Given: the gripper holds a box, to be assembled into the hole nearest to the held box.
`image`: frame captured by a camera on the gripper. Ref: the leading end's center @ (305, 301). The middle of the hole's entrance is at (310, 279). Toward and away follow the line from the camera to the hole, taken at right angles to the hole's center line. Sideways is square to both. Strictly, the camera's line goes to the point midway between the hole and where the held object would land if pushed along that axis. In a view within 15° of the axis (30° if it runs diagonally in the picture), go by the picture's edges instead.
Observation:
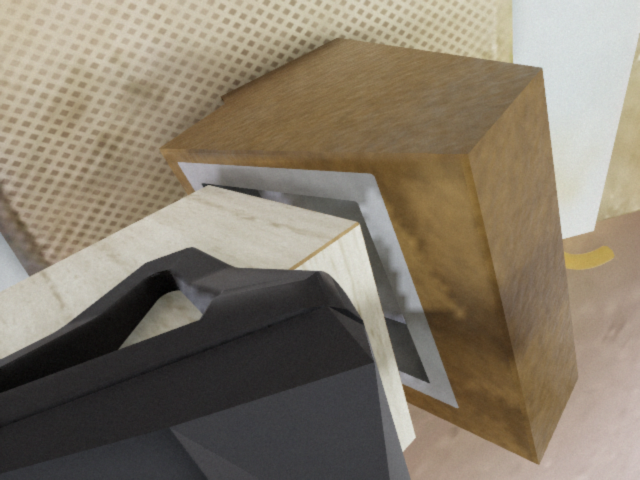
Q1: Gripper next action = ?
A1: Tilt the box's rear end 9.8° right, pivoting on its leading end. Move the box 0.0043 m left and 0.0113 m farther from the camera. Then slide it straight in.

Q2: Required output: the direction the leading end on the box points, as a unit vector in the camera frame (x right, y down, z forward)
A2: [0.72, -0.49, 0.48]

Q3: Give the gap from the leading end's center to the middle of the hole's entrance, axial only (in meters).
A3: 0.0129 m

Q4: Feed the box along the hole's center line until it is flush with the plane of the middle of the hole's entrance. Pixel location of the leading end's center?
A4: (327, 277)

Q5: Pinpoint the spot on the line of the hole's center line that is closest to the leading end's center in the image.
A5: (289, 301)
